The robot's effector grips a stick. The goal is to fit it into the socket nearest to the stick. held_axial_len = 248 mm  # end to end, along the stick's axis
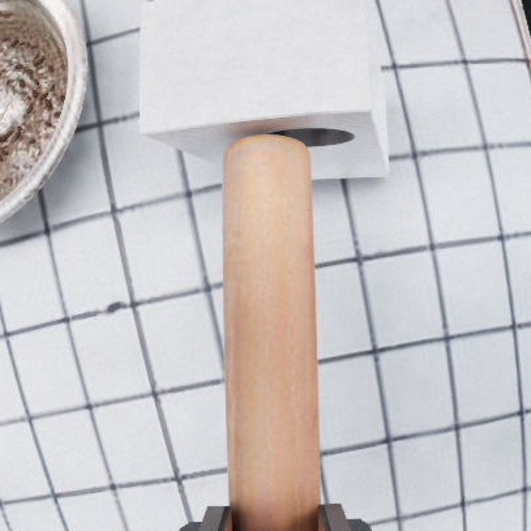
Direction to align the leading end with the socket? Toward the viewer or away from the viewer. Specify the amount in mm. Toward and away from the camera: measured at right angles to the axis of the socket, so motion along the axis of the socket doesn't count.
2 mm away
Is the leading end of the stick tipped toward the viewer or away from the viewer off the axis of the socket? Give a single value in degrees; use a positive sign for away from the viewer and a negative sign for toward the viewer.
13
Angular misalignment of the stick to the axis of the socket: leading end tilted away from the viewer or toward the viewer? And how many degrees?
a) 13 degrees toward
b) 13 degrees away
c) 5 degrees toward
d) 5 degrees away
b
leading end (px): (265, 147)
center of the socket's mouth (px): (306, 138)
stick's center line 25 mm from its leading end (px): (267, 222)
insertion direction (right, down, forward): [-0.03, -0.97, -0.23]
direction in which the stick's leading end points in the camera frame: [-0.03, -1.00, -0.01]
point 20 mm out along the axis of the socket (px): (309, 199)
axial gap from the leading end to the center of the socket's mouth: 3 mm
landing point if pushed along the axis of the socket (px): (265, 138)
